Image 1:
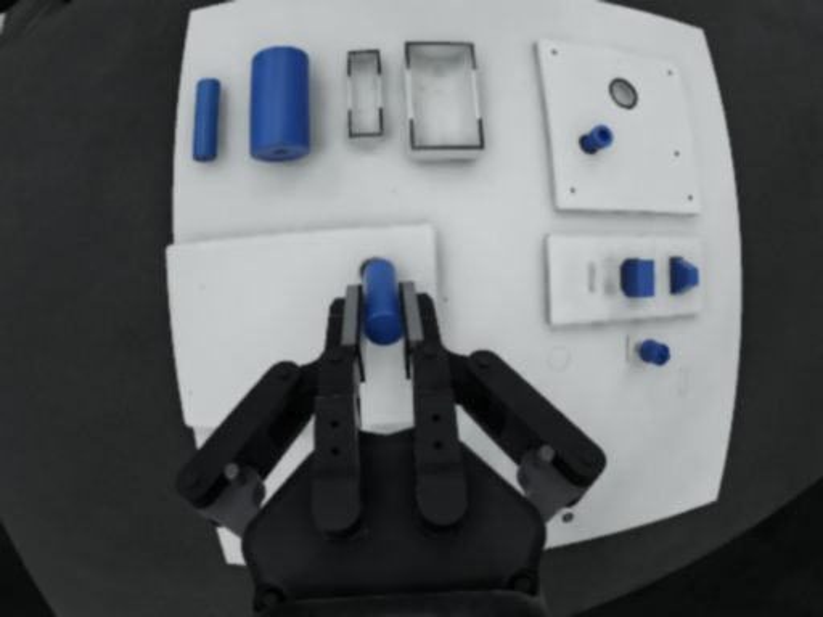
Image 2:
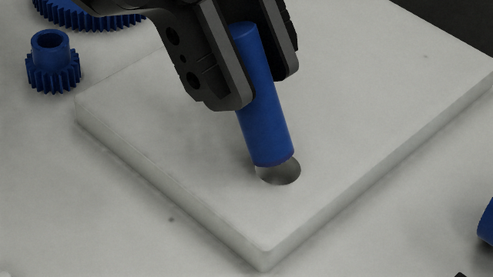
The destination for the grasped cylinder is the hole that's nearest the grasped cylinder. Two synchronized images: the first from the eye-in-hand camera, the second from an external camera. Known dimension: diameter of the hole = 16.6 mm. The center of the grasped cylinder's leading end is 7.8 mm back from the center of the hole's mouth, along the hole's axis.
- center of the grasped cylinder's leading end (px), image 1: (380, 273)
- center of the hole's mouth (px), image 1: (374, 272)
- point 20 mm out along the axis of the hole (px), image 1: (373, 272)
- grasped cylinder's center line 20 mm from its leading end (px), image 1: (381, 292)
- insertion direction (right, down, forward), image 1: [-0.05, -0.08, 1.00]
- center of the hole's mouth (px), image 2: (277, 168)
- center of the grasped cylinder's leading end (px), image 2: (273, 156)
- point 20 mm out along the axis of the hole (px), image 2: (283, 129)
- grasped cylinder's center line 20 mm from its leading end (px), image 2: (258, 108)
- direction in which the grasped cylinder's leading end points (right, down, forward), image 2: [0.28, 0.86, 0.43]
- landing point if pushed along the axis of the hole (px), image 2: (271, 171)
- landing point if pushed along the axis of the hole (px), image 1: (380, 273)
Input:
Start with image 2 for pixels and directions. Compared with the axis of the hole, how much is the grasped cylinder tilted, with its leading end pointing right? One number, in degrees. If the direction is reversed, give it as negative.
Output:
22
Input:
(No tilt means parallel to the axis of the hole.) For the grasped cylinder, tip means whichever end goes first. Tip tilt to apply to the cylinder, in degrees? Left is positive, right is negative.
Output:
+22°
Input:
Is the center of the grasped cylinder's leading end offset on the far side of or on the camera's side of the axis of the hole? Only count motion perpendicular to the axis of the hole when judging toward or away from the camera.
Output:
camera's side
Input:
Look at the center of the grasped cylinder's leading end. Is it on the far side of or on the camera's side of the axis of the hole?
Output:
camera's side
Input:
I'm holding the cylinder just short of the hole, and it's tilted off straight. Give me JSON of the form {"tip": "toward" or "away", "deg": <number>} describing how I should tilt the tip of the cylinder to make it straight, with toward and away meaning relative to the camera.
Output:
{"tip": "away", "deg": 16}
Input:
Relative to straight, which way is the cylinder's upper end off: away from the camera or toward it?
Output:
Its upper end is off away from the camera.
